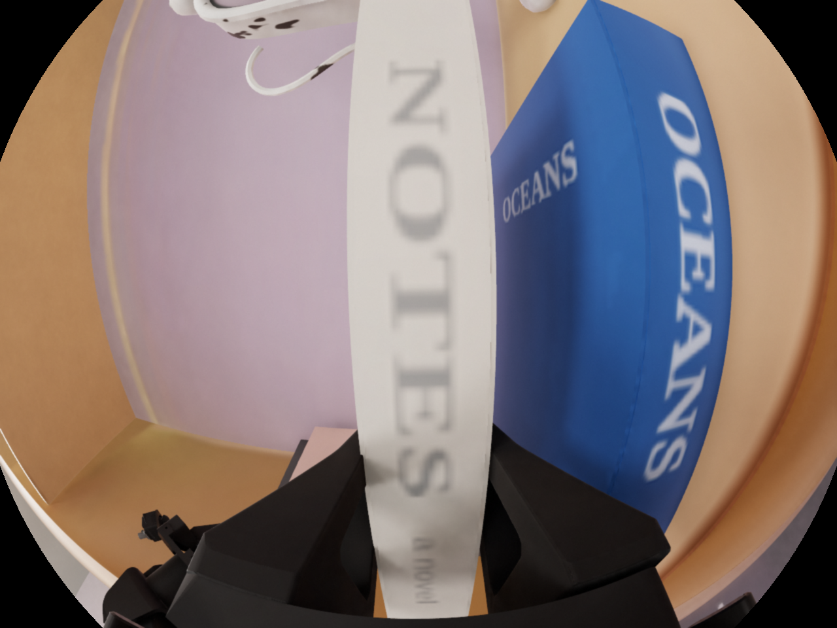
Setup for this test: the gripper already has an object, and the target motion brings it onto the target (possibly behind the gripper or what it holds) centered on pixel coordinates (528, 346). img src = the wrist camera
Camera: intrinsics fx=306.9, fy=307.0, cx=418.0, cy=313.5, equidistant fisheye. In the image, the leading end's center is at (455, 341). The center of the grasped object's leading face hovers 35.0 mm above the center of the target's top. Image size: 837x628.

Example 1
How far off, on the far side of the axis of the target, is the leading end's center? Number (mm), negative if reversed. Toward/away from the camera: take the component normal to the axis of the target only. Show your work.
Leading end at (455, 341), target at (528, 346)
Gap along the axis ≈ 35.0 mm
Pushed straight on, it lands at (523, 340)
Its miss has a component of 4.5 px to the far side
Scale that way ≈ 0.68 px/mm
Offset = 4.5 / 0.68 = 6.6 mm
Answer: 6.6
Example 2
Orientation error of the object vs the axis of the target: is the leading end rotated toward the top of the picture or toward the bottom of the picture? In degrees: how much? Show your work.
Leading end at (455, 341)
30 mm back along its center line: (393, 342)
If it were straight, that would be at (393, 341)
The difference has a component of 1.2 px toward the bottom of the picture
At about 2.06 px/mm, that's 1.2 / 2.06 = 0.6 mm
Its tail end leans asin(0.6 / 30) = 1° that way, so its leading end points toward the top of the picture
Answer: up, 1°
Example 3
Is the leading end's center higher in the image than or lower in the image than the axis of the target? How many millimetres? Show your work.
Leading end at (455, 341), target at (528, 346)
Gap along the axis ≈ 35.0 mm
Pushed straight on, it lands at (523, 340)
Its miss has a component of 6.4 px toward the top of the picture
Scale that way ≈ 2.03 px/mm
Offset = 6.4 / 2.03 = 3.2 mm
Answer: higher, 3.2 mm
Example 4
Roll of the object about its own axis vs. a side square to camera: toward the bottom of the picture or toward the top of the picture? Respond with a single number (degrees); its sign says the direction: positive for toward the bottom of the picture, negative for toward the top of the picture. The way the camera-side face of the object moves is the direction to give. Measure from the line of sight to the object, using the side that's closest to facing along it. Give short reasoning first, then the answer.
Across its leading end, its midline runs from (447, 115) to (451, 521)
Square to the camera, that would run from (445, 137) to (454, 545)
So it's rolled about 12° toward the bottom of the picture
Answer: 12
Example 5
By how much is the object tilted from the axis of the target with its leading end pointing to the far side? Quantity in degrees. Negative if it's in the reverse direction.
-1
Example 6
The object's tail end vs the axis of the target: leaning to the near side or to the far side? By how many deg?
far side, 1°
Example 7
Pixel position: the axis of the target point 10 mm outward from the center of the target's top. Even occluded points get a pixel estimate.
(508, 347)
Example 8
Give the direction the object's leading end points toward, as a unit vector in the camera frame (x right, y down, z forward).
[1.00, -0.02, -0.01]
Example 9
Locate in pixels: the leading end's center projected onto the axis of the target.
(457, 347)
